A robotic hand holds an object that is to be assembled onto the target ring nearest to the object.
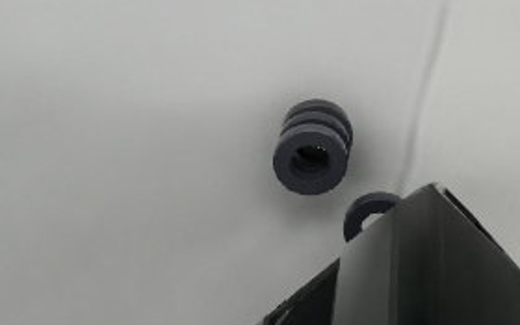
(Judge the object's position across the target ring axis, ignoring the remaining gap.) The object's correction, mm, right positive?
-8 mm
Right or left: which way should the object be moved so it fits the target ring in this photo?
left
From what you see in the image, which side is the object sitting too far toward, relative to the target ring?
The right
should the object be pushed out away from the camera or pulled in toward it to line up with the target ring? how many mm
pulled in toward the camera, 8 mm
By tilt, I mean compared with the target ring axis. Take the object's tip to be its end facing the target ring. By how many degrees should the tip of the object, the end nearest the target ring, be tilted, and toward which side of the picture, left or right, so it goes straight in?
5° to the left
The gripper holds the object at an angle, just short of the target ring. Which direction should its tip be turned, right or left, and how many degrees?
Left, 5 degrees
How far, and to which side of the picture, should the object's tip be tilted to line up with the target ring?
5° to the left
